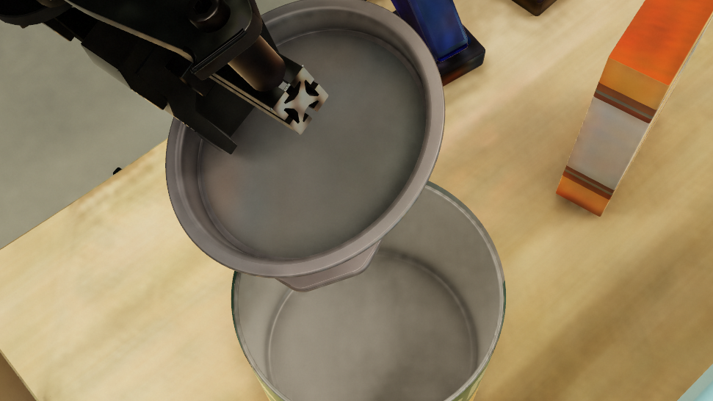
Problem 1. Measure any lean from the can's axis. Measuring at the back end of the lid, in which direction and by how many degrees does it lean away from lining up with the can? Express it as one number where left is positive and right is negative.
+19°
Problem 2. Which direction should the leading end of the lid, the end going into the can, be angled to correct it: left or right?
left
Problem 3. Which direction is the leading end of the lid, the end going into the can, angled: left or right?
right
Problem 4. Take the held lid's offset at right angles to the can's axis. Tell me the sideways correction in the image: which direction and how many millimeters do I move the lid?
Right, 9 mm
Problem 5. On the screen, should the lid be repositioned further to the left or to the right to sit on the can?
It should be repositioned further to the right.
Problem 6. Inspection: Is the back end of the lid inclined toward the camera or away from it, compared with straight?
The back end is inclined 6° toward the camera.
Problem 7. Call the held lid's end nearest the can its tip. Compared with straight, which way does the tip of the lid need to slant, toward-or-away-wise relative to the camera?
Toward the camera
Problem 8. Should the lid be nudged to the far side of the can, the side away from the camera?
No
